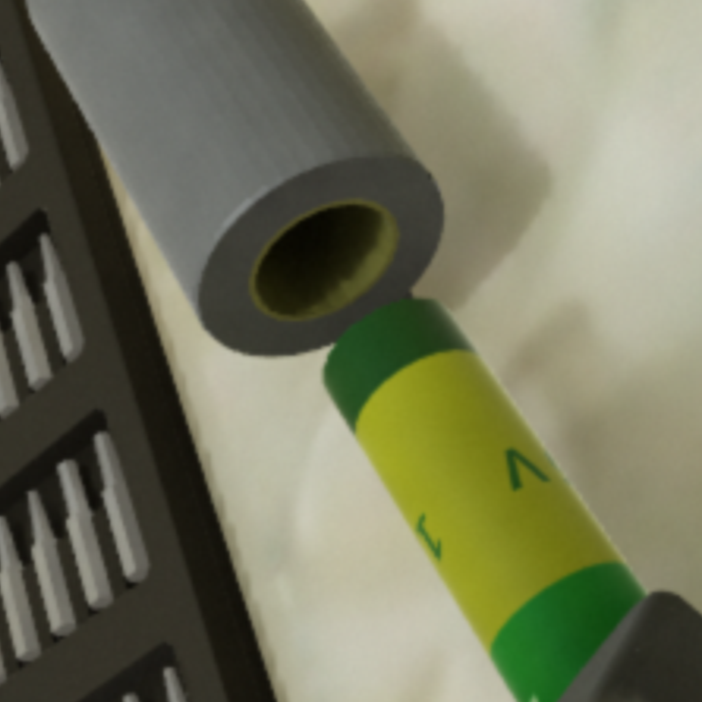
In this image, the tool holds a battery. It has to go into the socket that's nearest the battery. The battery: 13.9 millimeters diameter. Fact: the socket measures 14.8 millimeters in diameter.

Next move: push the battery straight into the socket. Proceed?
Yes. It's lined up and straight, so push it straight in.
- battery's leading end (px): [387, 349]
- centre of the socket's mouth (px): [325, 262]
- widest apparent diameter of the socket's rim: 152 px
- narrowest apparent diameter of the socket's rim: 93 px
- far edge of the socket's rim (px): [349, 299]
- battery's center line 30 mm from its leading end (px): [548, 595]
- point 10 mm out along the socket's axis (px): [370, 332]
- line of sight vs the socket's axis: 52°
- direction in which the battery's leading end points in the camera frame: [-0.50, -0.70, 0.52]
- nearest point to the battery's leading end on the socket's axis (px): [382, 351]
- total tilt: 1°
